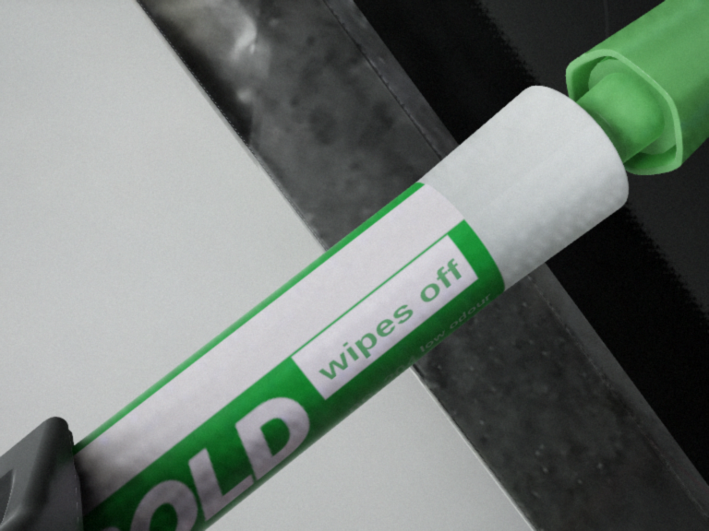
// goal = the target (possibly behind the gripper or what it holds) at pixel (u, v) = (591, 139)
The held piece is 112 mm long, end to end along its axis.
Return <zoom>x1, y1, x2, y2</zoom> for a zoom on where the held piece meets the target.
<zoom>280, 0, 660, 380</zoom>
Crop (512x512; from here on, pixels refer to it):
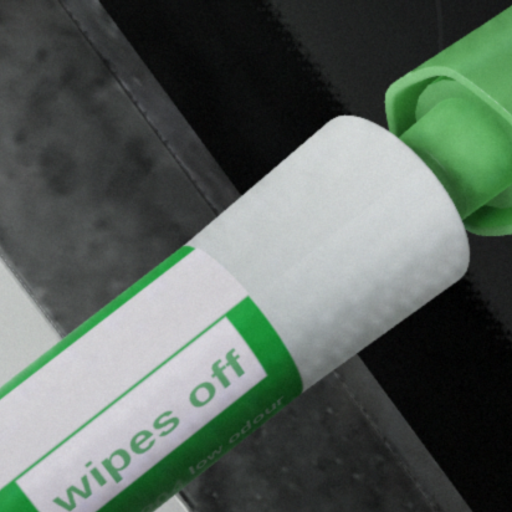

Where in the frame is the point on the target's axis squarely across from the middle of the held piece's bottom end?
(400, 202)

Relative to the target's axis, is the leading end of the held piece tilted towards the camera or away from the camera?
Towards

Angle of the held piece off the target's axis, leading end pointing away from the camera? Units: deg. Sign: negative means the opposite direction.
-5

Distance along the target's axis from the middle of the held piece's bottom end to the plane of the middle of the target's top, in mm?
2 mm

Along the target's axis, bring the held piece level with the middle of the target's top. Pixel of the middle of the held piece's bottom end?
(412, 185)

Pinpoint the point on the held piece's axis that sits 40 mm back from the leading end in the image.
(55, 465)

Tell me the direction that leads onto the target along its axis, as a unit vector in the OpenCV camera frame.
[0.78, -0.60, 0.18]

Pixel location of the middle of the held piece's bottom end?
(394, 199)

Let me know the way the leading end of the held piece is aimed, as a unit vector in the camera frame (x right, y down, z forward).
[0.79, -0.61, 0.09]

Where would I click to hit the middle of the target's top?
(419, 187)

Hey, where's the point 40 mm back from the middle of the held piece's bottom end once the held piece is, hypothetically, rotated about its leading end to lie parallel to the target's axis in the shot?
(57, 465)

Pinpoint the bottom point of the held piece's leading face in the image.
(459, 278)

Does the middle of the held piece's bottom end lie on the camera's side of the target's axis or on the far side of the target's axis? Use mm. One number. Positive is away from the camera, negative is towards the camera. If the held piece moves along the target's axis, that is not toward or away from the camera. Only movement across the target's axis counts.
1

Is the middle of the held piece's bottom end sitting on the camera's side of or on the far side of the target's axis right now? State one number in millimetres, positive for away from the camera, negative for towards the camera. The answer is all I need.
1
